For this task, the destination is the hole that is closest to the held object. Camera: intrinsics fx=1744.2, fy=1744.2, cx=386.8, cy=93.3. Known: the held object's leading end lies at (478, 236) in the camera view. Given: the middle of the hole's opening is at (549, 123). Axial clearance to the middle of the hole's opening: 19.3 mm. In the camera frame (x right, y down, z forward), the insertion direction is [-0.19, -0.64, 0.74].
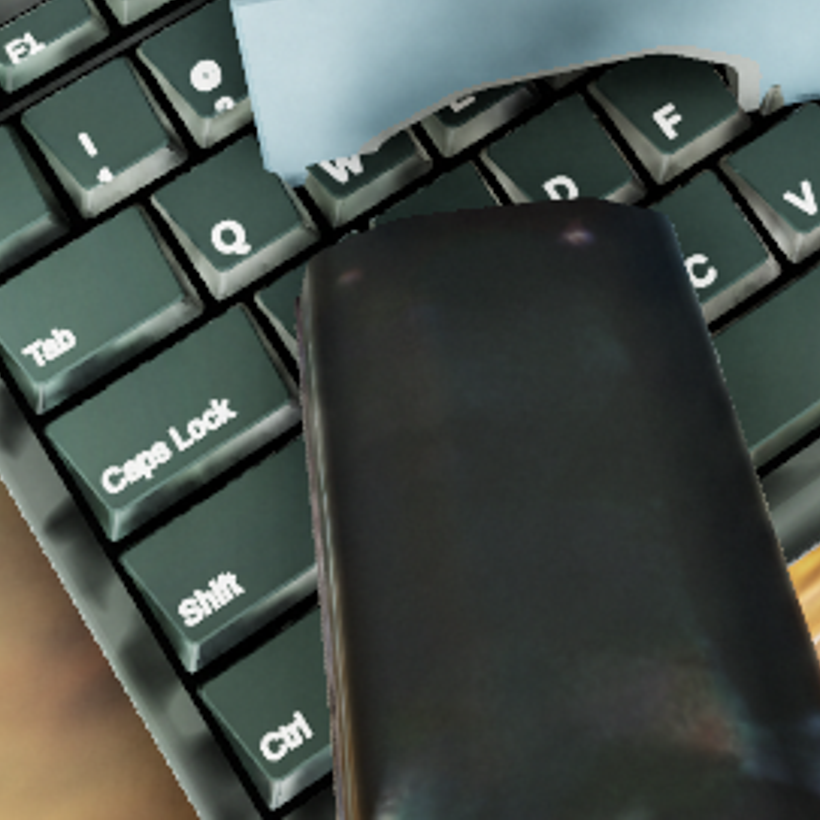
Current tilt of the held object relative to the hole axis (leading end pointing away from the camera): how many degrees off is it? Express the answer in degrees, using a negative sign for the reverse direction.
6
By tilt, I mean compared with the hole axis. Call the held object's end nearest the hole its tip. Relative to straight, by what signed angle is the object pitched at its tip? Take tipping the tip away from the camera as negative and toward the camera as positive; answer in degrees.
-6°
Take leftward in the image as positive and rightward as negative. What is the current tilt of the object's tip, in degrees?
-5°
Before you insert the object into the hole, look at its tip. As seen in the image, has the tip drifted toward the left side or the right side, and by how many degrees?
The right side, 5 degrees
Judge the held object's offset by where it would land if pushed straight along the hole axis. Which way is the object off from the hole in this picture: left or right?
left
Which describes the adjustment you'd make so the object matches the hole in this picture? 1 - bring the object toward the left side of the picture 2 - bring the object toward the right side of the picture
2
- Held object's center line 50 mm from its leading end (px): (532, 534)
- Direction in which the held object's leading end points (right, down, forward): [-0.08, -0.59, 0.80]
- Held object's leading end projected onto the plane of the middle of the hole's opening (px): (447, 140)
